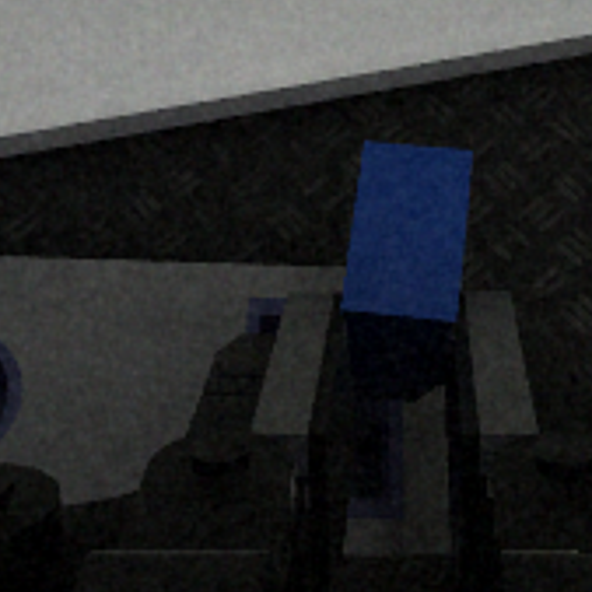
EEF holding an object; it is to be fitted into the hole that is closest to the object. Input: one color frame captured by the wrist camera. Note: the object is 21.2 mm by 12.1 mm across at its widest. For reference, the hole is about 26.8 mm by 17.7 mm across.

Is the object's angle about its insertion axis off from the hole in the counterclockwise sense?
No.
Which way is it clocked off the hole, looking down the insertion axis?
Clockwise
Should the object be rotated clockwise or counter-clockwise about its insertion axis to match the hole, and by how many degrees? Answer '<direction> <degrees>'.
counter-clockwise 7
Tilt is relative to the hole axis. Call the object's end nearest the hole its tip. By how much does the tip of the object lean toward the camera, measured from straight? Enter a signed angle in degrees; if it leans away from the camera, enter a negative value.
-4°
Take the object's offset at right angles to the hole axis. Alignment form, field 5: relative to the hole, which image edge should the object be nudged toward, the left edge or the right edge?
Left edge
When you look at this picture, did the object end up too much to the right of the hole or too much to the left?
right
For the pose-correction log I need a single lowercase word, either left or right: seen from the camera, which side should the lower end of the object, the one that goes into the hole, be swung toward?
left
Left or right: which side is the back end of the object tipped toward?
Left
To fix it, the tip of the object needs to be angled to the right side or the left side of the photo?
It needs to be angled to the left side.
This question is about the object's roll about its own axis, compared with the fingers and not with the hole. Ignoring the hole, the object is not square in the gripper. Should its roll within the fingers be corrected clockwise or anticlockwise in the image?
Anticlockwise
